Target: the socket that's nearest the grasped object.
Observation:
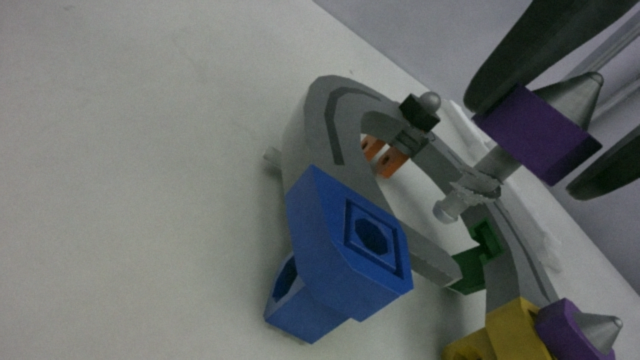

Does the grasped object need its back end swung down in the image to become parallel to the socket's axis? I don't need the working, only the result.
yes

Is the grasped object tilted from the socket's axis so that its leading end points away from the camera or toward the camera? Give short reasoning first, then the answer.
If it were straight, the grasped object would be seen about 69° from end-on
It's seen about 72° from end-on
Its back end leans 72 - 69 = 3° away from the camera, so its leading end points toward the camera
Answer: toward

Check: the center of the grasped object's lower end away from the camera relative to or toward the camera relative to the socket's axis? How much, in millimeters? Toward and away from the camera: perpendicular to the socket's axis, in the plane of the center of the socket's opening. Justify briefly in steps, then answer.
Leading end at (439, 217), socket at (373, 234)
Gap along the axis ≈ 16.3 mm
Pushed straight in, it lands at (396, 250)
Its miss has a component of 7.6 px away from the camera
Scale that way ≈ 1.77 px/mm
Offset = 7.6 / 1.77 = 4.3 mm
Answer: 4.3 mm away

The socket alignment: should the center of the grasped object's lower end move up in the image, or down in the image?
up

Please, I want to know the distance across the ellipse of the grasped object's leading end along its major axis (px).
25

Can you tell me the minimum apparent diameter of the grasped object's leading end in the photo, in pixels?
8

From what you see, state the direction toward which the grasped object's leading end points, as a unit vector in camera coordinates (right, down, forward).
[-0.55, 0.70, 0.46]

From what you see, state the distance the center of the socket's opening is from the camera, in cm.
9.4 cm

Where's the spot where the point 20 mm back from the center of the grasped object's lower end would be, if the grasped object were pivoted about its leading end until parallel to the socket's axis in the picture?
(505, 166)
